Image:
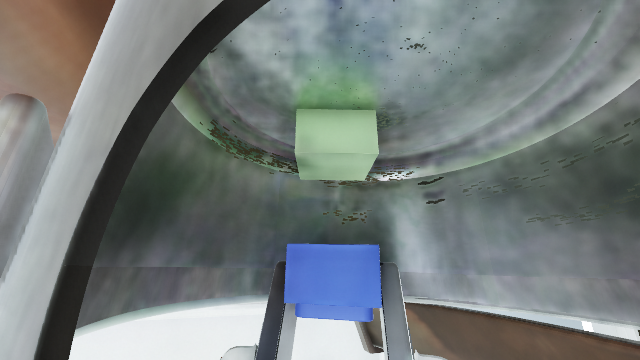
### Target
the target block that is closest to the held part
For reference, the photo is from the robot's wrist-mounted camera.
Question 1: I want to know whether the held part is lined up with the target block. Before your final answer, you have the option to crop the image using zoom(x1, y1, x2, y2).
zoom(210, 100, 450, 340)
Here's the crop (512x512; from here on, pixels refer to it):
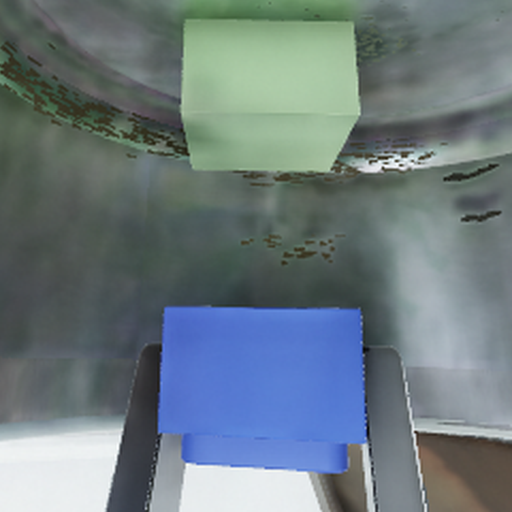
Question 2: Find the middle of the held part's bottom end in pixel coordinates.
(270, 310)
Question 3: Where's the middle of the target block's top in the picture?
(265, 146)
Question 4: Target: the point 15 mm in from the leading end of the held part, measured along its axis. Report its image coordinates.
(270, 397)
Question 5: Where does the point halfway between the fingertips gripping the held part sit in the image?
(270, 364)
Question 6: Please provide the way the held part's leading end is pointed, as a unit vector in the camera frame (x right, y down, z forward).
[0.02, -0.96, 0.28]
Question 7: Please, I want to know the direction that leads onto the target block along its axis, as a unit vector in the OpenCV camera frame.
[0.01, -0.94, 0.33]
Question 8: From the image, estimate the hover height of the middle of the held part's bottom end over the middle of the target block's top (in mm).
32
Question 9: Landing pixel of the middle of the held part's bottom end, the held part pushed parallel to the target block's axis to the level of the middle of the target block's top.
(268, 150)
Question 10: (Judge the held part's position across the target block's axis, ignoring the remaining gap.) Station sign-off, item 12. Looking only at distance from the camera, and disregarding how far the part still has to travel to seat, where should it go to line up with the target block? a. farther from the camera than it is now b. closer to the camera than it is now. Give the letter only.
b
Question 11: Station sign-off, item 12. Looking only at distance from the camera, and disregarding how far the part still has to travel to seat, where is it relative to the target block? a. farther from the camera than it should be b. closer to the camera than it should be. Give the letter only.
a
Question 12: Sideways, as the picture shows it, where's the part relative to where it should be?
Too far right
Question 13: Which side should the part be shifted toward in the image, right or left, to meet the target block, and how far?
Left, 1 mm
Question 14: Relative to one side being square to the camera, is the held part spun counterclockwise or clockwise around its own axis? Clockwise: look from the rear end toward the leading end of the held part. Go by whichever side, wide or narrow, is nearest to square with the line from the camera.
Counterclockwise
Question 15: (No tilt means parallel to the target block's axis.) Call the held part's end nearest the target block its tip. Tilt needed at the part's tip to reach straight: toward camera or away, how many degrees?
Away, 3°
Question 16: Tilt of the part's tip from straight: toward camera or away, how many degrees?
Toward, 3°
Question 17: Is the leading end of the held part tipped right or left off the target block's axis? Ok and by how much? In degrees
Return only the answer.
1 deg right
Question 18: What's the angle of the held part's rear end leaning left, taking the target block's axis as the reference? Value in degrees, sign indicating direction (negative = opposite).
+1
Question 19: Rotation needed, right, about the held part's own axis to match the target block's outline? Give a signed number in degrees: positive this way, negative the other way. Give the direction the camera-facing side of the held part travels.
+11
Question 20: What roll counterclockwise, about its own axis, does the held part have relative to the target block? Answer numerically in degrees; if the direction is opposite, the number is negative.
+11
